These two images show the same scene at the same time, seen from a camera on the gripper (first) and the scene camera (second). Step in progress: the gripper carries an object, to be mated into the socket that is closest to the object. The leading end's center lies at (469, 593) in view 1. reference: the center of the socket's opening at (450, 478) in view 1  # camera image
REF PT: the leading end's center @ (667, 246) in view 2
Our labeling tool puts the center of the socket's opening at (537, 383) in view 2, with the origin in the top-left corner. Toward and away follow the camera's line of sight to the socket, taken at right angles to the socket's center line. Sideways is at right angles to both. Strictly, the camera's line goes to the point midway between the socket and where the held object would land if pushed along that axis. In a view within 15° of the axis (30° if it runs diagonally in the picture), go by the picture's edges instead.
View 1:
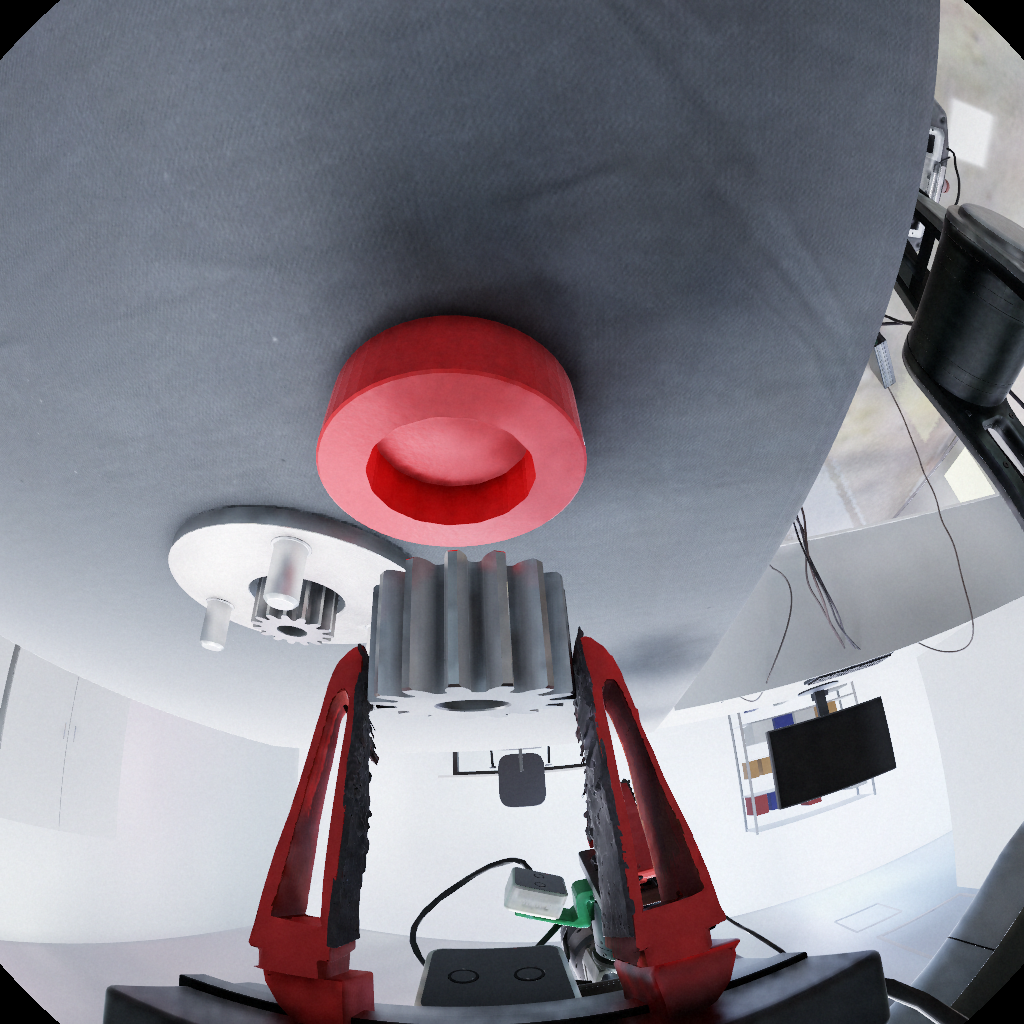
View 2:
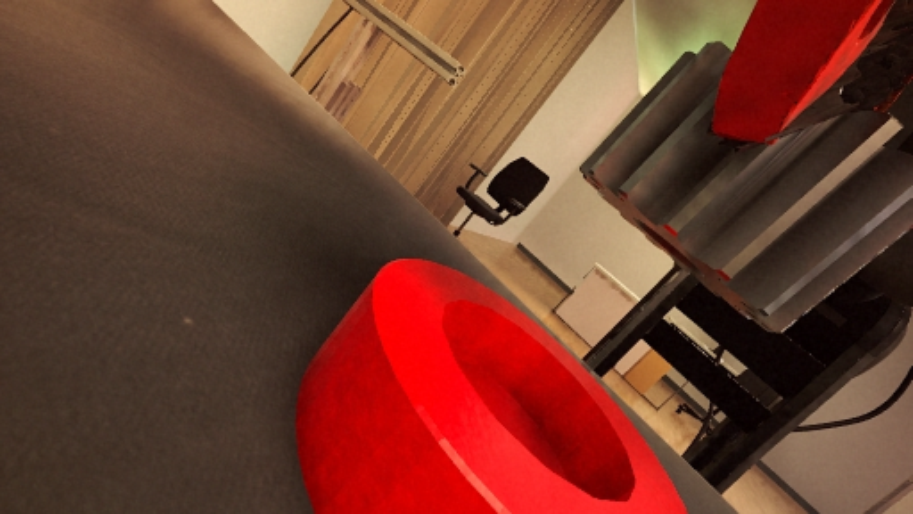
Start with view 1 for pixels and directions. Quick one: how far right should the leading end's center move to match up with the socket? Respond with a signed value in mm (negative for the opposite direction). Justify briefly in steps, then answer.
Leading end at (469, 593), socket at (450, 478)
Gap along the axis ≈ 34.2 mm
Pushed straight in, it lands at (468, 473)
Its miss has a component of 18.1 px right
Scale that way ≈ 3.78 px/mm
Offset = 18.1 / 3.78 = 4.8 mm
=> -4.8

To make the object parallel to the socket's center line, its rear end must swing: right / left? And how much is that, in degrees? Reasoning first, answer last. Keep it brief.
Leading end at (469, 593)
20 mm back along its center line: (471, 681)
If it were straight, that would be at (471, 680)
The difference has a component of 1.0 px right
At about 4.85 px/mm, that's 1.0 / 4.85 = 0.2 mm
Its rear end leans asin(0.2 / 20) = 1° that way, so its leading end points left
=> Left, 1 deg

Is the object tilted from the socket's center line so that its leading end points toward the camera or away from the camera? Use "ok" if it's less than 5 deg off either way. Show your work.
Leading end at (469, 593)
20 mm back along its center line: (471, 681)
If it were straight, that would be at (471, 680)
The difference has a component of 0.9 px away from the camera
At about 1.17 px/mm, that's 0.9 / 1.17 = 0.8 mm
Its rear end leans asin(0.8 / 20) = 2° that way, so its leading end points toward the camera
=> ok

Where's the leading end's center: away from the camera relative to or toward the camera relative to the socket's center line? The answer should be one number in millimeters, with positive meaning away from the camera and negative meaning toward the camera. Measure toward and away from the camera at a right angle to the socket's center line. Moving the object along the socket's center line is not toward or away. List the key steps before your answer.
View 1: leading end at (469, 593), socket at (450, 478)
View 2: leading end at (667, 246), socket at (537, 383)
Let g be the gap along the axis, d the offset away from view 1's camera, and s the offset to the right in view 1
s ≈ 4.8 mm
In view 1 it looks 25.2 mm out along the axis: 0.78 g + 0.63 d - 0.02 s = 25.2
In view 2 it looks -0.6 mm across the axis (right is positive): 0.95 d + 0.32 s = -0.6
Solving: g = 34.2 mm, d = -2.2 mm
=> -2.2

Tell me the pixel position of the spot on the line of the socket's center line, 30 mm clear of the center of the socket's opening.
(448, 580)

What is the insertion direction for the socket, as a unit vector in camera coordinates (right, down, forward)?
[-0.05, -0.82, 0.57]

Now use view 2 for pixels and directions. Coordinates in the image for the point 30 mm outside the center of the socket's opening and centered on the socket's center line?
(653, 265)

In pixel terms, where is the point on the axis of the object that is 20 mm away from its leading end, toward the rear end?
(758, 159)

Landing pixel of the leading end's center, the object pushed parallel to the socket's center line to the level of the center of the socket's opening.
(541, 375)

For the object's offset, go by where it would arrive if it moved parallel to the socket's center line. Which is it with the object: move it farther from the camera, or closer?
Move it closer to the camera, 5.2 mm.
